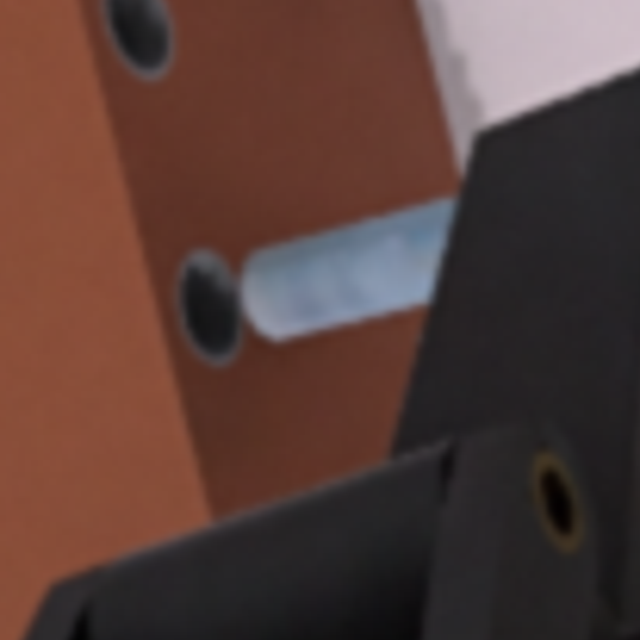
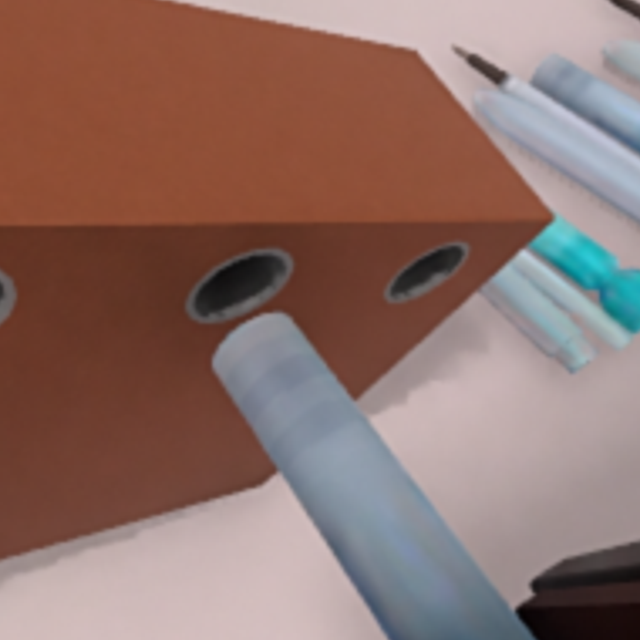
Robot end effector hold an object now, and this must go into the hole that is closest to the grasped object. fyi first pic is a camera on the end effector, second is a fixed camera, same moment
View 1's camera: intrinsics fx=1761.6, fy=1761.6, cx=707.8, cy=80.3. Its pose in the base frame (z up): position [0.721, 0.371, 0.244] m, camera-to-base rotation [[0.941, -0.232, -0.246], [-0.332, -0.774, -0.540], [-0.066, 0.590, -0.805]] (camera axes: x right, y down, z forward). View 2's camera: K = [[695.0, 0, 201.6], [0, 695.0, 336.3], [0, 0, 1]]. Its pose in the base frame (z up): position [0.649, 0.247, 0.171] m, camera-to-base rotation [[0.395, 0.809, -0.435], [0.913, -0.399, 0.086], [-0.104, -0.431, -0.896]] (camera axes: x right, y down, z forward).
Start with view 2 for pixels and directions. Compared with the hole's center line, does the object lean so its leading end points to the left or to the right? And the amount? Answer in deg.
7° left
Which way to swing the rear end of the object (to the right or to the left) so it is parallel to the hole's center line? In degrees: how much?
7° left
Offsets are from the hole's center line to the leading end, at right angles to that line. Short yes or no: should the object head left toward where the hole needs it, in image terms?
No
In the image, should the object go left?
No
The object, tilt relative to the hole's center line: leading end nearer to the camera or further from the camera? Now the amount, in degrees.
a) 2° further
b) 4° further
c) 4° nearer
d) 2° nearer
b
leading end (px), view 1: (271, 294)
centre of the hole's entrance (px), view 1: (211, 306)
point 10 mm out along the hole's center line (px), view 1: (288, 289)
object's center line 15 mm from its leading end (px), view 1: (378, 266)
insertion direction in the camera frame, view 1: [-0.94, 0.23, 0.25]
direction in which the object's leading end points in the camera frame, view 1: [-0.89, 0.25, 0.37]
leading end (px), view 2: (252, 344)
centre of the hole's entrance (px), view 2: (240, 287)
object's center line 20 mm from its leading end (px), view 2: (354, 490)
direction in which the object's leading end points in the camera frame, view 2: [-0.48, -0.72, 0.50]
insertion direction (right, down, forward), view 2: [-0.40, -0.81, 0.43]
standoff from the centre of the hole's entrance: 6 mm
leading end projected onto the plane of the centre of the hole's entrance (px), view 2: (229, 300)
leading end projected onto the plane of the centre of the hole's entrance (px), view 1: (222, 305)
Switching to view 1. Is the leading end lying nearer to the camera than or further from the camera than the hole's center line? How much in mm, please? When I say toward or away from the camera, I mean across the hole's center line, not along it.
2 mm further
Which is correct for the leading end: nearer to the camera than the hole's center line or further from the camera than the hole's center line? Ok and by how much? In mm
2 mm further
